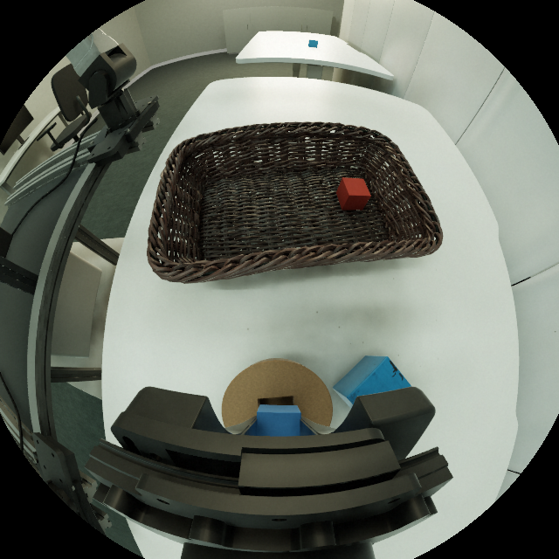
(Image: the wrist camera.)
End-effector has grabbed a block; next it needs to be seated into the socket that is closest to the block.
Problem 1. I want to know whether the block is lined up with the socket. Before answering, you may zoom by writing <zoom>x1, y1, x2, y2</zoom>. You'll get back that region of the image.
<zoom>230, 370, 330, 470</zoom>
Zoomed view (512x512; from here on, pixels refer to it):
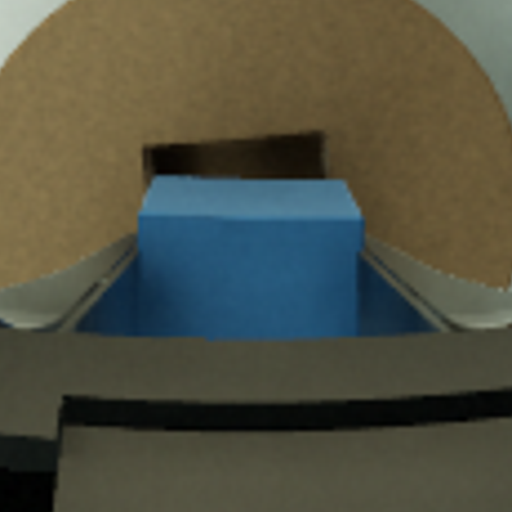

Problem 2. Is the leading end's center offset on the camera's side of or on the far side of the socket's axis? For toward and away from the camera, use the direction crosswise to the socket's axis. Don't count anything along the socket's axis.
Far side

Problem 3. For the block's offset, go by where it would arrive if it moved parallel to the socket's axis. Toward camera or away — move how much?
3.2 mm toward the camera.

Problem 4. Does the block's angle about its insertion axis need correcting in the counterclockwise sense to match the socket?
Yes.

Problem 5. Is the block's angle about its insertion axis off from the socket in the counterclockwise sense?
No.

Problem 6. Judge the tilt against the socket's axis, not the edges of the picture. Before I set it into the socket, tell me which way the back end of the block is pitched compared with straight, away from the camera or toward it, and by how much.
Toward the camera by 5°
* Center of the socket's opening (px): x=242, y=224
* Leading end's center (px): x=246, y=266
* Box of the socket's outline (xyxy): [140, 130, 342, 312]
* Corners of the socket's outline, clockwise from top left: x=140, y=146, x=325, y=130, x=342, y=296, x=159, y=312
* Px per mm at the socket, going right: 6.1
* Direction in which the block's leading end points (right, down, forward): [-0.02, 0.39, 0.92]
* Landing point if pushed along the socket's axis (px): x=245, y=241
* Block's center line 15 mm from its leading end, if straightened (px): x=248, y=300
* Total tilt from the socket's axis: 5 degrees
